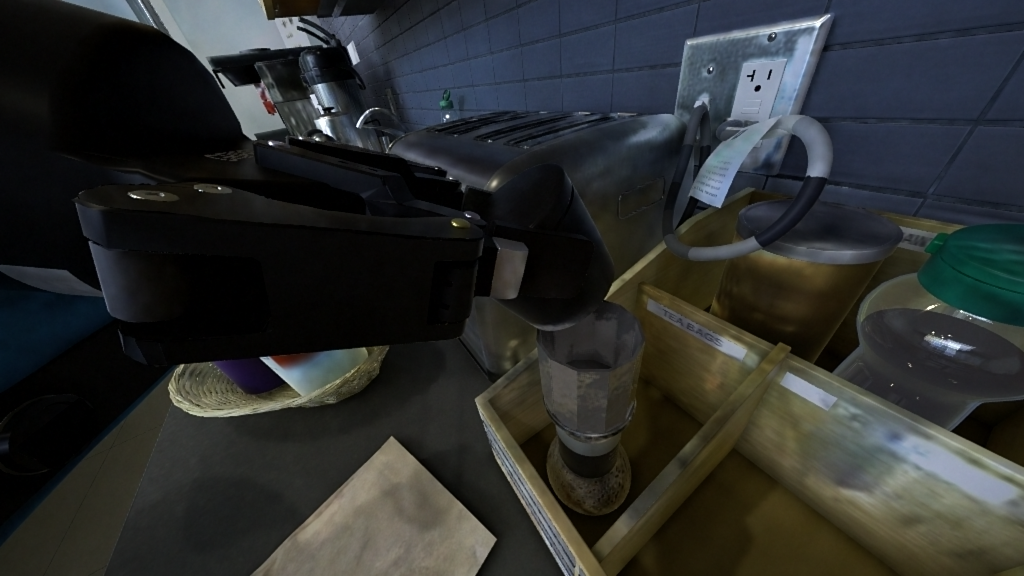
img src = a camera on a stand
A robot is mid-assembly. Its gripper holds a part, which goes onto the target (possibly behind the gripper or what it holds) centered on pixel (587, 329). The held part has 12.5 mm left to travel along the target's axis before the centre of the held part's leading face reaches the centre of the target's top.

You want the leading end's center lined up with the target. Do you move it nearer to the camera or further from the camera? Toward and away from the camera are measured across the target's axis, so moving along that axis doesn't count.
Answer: nearer
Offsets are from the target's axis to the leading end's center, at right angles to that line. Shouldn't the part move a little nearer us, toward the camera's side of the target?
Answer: Yes
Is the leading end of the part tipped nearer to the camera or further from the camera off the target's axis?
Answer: further
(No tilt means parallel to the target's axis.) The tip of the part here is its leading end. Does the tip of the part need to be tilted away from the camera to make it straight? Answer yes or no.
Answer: no
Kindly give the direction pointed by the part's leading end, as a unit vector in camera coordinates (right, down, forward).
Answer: [0.62, 0.59, 0.52]
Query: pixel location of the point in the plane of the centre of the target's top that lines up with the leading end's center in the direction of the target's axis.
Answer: x=567, y=307
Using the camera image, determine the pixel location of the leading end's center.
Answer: x=567, y=287
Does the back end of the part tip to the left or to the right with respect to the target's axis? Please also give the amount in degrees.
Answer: left, 29°
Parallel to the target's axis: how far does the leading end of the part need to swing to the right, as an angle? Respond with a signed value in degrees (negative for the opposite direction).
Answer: -29
